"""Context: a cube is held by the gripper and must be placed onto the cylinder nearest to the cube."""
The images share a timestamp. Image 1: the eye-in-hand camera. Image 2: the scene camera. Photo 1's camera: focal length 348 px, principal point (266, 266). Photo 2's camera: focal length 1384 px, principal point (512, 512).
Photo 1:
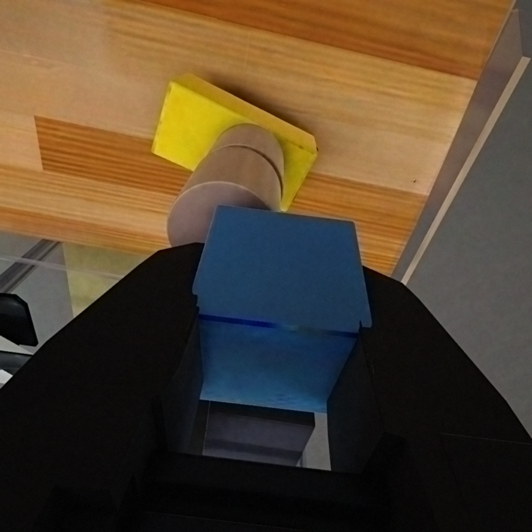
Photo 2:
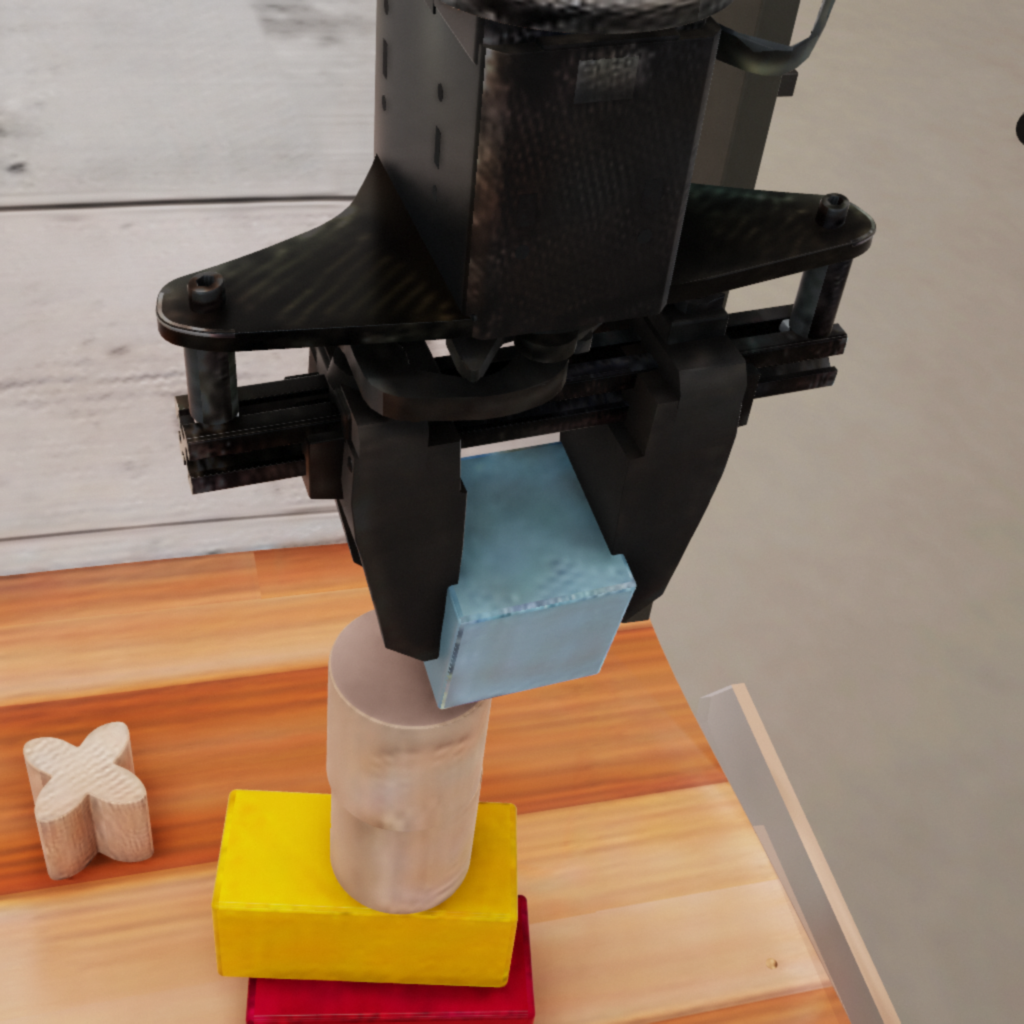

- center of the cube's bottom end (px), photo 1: (277, 262)
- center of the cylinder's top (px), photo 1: (222, 236)
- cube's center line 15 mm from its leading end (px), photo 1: (273, 313)
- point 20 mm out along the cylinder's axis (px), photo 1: (208, 283)
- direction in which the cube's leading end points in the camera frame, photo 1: [0.08, -0.71, 0.70]
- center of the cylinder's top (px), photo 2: (412, 661)
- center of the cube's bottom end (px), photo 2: (494, 619)
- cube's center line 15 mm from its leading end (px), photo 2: (506, 571)
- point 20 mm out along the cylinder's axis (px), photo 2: (418, 581)
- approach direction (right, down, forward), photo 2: [-0.10, 0.73, 0.67]
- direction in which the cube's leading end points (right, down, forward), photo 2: [-0.15, 0.59, 0.80]
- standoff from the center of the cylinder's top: 8 mm
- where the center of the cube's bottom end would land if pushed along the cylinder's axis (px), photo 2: (490, 649)
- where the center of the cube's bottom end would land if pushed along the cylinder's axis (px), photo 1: (277, 245)
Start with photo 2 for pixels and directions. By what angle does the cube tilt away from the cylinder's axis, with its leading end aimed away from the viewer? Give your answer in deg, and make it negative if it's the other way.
11
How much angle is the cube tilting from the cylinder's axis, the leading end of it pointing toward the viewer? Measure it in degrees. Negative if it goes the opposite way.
-11
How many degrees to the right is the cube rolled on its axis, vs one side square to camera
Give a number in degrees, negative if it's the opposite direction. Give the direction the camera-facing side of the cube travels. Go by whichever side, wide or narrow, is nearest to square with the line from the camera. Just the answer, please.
30
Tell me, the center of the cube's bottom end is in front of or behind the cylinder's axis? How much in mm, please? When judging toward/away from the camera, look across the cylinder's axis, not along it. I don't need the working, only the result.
5 mm behind
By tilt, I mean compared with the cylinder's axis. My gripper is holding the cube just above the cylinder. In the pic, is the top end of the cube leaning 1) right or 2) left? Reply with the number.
1
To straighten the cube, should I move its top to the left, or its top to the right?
Top to the left
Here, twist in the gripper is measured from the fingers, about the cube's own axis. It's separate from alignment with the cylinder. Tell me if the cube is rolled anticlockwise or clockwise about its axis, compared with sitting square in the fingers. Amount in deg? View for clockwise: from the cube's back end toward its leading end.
1° clockwise
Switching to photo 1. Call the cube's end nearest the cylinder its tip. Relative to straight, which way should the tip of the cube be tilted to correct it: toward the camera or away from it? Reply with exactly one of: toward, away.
away
